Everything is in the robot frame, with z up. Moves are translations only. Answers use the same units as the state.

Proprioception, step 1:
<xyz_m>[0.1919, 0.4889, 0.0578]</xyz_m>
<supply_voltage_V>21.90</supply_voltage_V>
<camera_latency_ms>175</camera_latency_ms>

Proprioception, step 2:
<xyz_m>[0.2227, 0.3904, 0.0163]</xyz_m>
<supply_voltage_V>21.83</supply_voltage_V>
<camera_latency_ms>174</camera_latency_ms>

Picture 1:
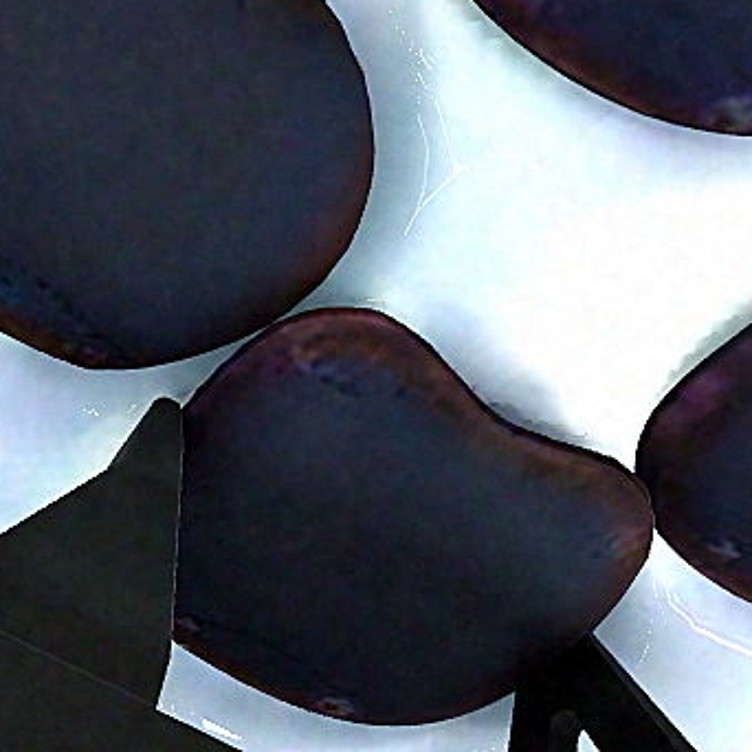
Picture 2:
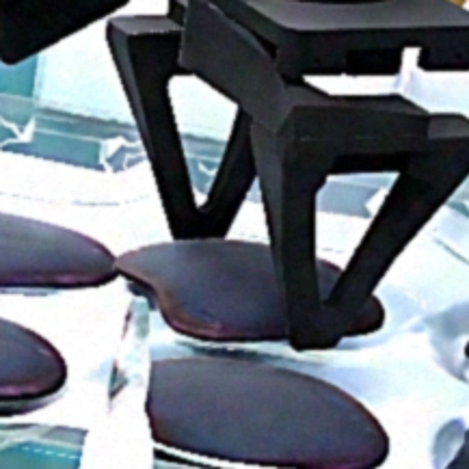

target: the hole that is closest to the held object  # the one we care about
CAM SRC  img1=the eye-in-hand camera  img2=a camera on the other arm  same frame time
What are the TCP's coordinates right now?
[0.2227, 0.3904, 0.0163]
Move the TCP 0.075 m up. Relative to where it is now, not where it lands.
[0.0000, 0.0000, 0.0750]
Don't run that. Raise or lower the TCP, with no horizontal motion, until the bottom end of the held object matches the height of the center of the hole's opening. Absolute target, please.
[0.2227, 0.3904, 0.0109]
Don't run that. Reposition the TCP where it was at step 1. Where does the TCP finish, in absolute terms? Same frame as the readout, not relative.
[0.1919, 0.4889, 0.0578]
